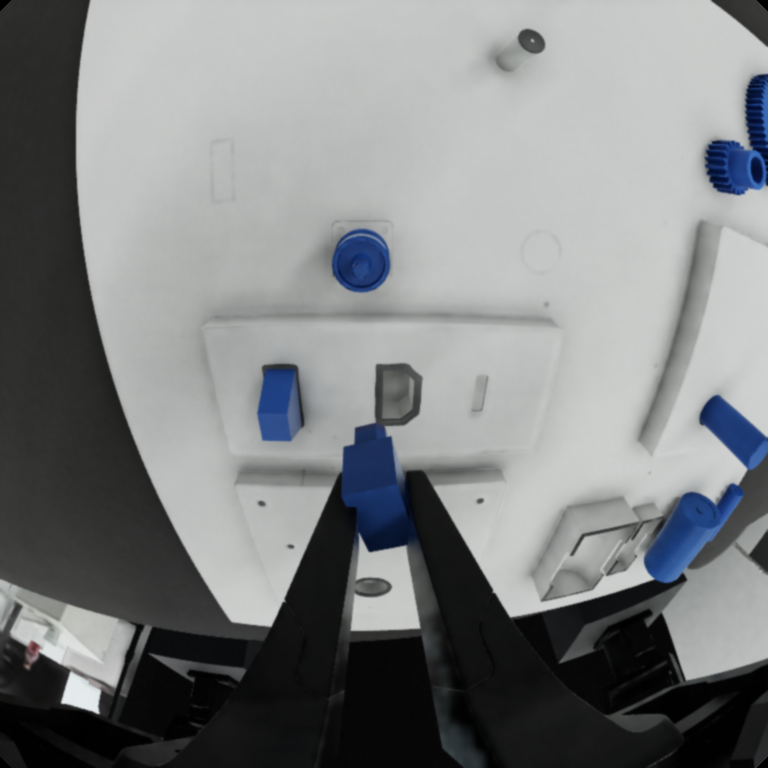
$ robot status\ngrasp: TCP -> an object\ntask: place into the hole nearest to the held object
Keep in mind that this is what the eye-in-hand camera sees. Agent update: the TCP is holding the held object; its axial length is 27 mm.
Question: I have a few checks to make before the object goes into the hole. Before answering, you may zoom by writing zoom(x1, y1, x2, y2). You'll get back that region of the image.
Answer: zoom(190, 310, 460, 580)
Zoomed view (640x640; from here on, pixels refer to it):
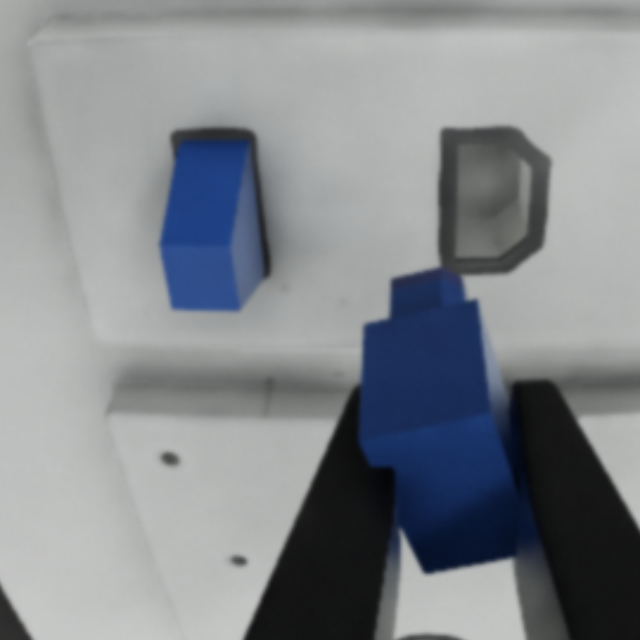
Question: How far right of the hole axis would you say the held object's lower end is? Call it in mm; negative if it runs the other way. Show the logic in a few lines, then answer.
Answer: Leading end at (442, 326), hole at (493, 204)
Gap along the axis ≈ 21.9 mm
Pushed straight in, it lands at (438, 227)
Its miss has a component of 56.9 px left
Scale that way ≈ 7.31 px/mm
Offset = 56.9 / 7.31 = 7.8 mm
Answer: -7.8
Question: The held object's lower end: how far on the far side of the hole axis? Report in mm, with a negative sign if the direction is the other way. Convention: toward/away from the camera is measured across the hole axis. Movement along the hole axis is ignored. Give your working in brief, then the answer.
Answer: Leading end at (442, 326), hole at (493, 204)
Gap along the axis ≈ 21.9 mm
Pushed straight in, it lands at (438, 227)
Its miss has a component of 17.3 px away from the camera
Scale that way ≈ 6.24 px/mm
Offset = 17.3 / 6.24 = 2.8 mm
Answer: 2.8
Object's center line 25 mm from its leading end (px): (453, 487)
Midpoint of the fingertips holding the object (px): (439, 405)
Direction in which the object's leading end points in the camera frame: [-0.06, -0.48, 0.88]
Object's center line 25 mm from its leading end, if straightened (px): (450, 488)
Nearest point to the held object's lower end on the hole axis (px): (507, 301)
